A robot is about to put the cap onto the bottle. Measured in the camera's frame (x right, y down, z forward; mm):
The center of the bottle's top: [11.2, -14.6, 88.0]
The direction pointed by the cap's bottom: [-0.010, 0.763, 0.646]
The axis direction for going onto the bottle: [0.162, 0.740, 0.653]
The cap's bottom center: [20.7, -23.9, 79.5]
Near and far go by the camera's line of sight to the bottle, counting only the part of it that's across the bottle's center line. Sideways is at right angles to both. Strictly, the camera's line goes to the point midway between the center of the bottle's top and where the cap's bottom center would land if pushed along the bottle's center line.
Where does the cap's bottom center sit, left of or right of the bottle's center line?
Right

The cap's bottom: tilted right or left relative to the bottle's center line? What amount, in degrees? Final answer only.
10° left

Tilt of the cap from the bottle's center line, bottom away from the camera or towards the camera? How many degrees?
2° towards
